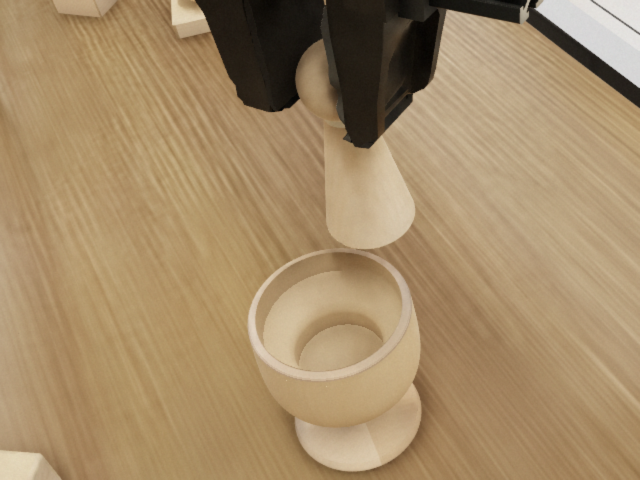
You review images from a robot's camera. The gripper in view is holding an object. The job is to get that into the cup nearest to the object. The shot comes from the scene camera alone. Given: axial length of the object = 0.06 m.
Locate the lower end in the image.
(370, 214)
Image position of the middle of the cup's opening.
(328, 309)
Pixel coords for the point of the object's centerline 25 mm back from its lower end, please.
(355, 151)
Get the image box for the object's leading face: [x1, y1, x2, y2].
[326, 181, 415, 250]
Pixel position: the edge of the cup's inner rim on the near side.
(341, 369)
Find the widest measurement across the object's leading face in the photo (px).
90 px
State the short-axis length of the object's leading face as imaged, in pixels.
66 px
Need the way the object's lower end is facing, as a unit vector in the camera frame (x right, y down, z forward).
[0.20, 0.63, 0.75]
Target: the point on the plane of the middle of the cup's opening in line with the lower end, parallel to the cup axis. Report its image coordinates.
(380, 261)
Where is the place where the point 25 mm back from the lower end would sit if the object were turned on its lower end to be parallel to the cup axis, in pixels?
(356, 148)
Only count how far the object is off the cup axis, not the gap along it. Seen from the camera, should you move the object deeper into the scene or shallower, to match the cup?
Shallower
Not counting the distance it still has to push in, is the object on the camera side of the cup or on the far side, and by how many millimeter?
On the far side, 12.8 mm.
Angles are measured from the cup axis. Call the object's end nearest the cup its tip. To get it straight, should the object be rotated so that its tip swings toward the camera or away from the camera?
Toward the camera
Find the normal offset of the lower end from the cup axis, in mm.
22.2 mm
